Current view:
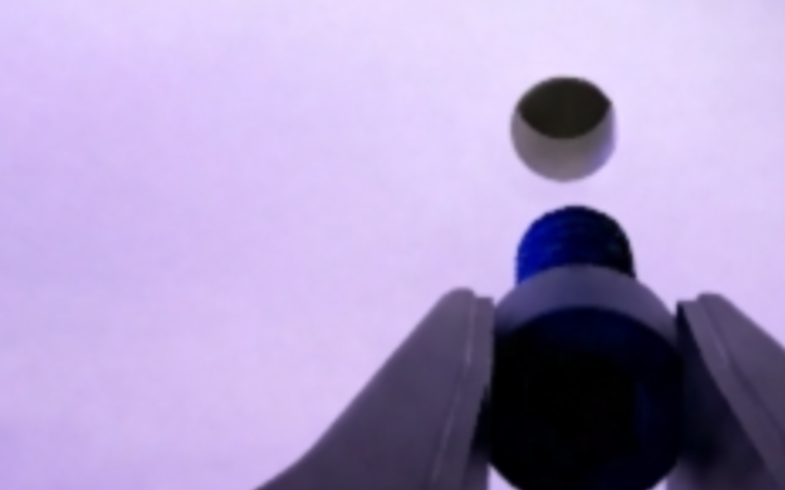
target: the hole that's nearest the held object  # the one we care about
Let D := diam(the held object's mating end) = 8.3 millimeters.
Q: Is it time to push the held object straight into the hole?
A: Not yet. Move the held object 1.6 mm toward the top of the picture. Then guide it straight in.
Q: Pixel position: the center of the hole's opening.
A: x=565, y=129
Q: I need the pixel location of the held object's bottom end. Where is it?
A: x=574, y=258
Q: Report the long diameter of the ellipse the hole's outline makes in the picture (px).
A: 107
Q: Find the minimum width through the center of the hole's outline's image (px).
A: 102
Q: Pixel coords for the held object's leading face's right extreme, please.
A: x=633, y=258
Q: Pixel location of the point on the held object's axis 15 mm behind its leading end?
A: x=576, y=333
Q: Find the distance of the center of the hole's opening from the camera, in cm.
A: 16.7 cm
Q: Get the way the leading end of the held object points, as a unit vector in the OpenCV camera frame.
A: [0.00, -0.32, 0.95]
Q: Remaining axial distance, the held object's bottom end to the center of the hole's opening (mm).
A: Hard to tell when looking along the axis: roughly 28 to 45 mm. A side view would settle it.
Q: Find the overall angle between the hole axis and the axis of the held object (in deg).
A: 1
